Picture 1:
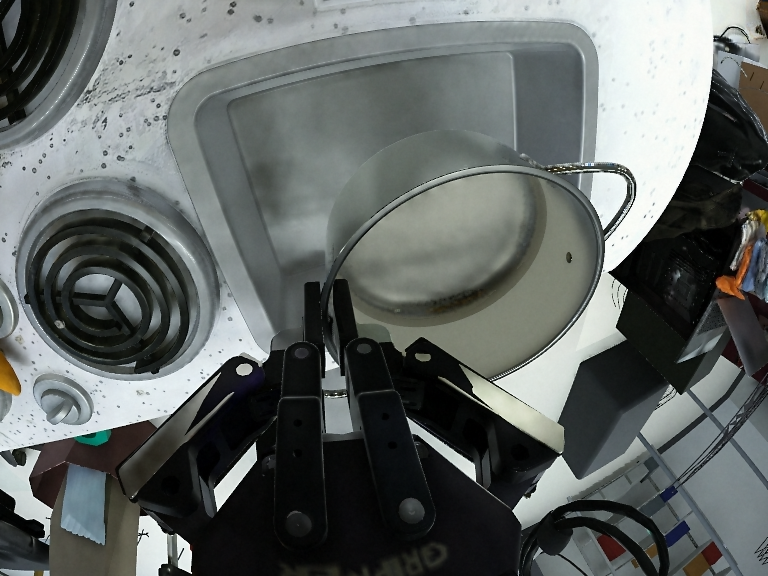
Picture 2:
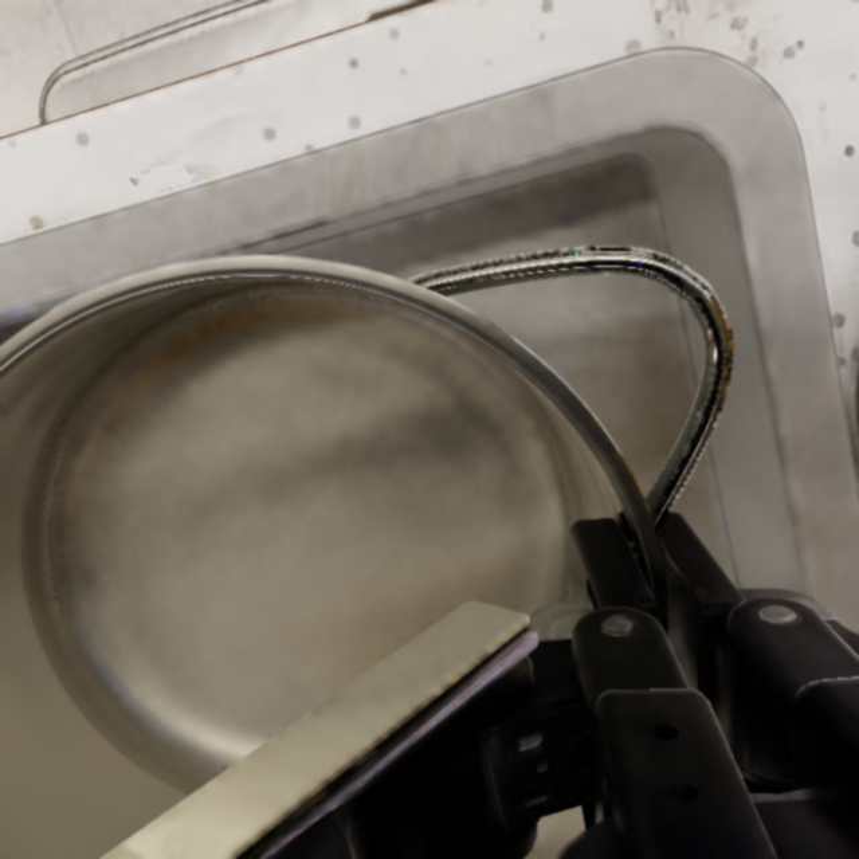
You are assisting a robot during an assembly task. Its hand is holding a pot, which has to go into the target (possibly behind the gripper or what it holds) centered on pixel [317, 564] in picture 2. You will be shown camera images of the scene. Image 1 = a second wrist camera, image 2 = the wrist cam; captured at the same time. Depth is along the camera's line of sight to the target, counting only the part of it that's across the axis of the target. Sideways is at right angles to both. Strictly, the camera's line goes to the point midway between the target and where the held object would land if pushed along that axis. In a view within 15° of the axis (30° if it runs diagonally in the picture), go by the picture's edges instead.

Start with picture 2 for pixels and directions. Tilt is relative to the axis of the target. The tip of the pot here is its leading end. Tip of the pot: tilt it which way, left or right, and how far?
2° to the right

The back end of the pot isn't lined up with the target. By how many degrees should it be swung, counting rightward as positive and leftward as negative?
-2°

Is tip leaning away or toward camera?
away

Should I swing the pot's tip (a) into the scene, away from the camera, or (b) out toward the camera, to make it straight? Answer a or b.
b

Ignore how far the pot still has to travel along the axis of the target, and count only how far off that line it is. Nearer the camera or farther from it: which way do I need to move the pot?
Farther from it.

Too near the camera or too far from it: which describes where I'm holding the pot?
Too near the camera.
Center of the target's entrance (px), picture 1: (433, 190)
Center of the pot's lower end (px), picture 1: (435, 229)
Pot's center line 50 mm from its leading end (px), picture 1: (466, 291)
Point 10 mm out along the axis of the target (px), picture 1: (441, 196)
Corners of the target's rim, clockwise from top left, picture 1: (188, 104), (584, 43), (571, 255), (282, 348)
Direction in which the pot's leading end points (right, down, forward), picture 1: [-0.17, -0.65, 0.74]
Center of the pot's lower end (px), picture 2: (315, 542)
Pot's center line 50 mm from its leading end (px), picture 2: (283, 635)
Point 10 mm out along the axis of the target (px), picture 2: (308, 583)
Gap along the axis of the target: 19 mm
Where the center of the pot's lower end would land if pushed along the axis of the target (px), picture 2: (332, 507)
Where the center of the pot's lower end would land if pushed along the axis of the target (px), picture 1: (422, 215)

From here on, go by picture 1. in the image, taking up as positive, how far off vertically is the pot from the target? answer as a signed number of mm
-15 mm

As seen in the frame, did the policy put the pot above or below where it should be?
Below
